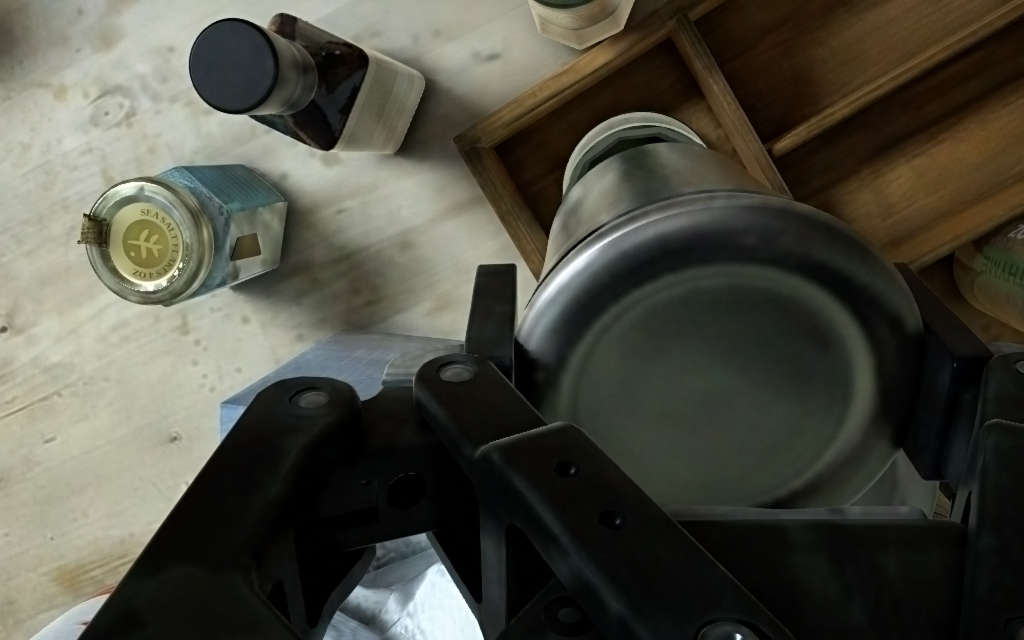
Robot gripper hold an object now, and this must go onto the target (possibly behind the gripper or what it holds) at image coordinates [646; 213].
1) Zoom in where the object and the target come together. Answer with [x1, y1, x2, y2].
[440, 0, 960, 520]
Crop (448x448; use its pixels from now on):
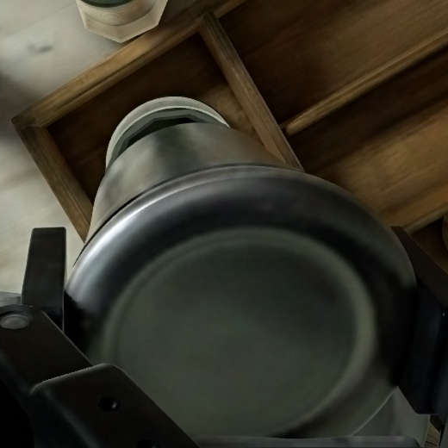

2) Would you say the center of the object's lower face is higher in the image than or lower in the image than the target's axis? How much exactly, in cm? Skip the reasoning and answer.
0.6 cm lower

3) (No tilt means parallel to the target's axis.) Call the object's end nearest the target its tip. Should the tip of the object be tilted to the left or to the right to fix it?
The tip should be tilted to the right.

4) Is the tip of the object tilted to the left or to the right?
The tip is tilted to the left.

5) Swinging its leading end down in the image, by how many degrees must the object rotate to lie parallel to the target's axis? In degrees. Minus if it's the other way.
16

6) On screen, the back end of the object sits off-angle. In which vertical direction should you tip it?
Up
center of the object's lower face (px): (190, 217)
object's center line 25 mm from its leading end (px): (206, 260)
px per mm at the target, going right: 3.5
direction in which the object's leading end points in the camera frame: [0.01, -0.45, 0.90]

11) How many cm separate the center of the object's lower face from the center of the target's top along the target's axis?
Unclear when looking along the axis: about 3 to 5.5 cm. A side view would help.
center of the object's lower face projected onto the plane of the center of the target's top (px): (186, 205)
